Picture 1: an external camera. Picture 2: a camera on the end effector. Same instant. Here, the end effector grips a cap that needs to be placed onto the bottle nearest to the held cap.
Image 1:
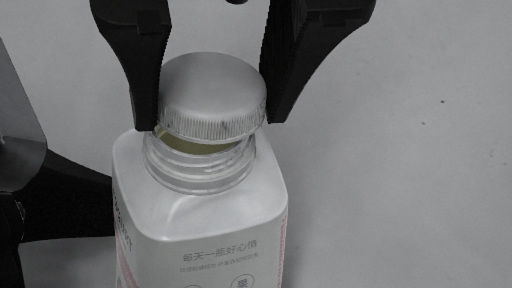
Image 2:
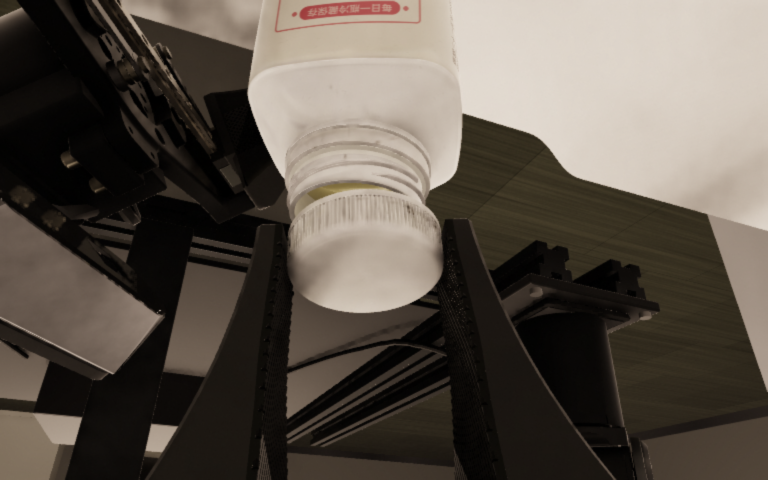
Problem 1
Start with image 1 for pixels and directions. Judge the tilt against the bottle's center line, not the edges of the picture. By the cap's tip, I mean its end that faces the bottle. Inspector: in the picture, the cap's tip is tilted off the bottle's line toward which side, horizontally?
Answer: Left
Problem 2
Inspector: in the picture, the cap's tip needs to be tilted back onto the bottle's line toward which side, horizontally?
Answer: Right
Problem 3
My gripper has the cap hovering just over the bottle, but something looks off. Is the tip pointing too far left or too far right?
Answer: Too far left.
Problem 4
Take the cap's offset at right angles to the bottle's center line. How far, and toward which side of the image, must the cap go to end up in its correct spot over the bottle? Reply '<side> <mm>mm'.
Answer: left 2.8mm
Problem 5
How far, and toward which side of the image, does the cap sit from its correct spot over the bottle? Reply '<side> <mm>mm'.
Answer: right 2.8mm
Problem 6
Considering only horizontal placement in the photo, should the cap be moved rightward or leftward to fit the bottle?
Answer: It should be moved leftward.
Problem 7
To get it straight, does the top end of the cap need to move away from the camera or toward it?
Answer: Toward
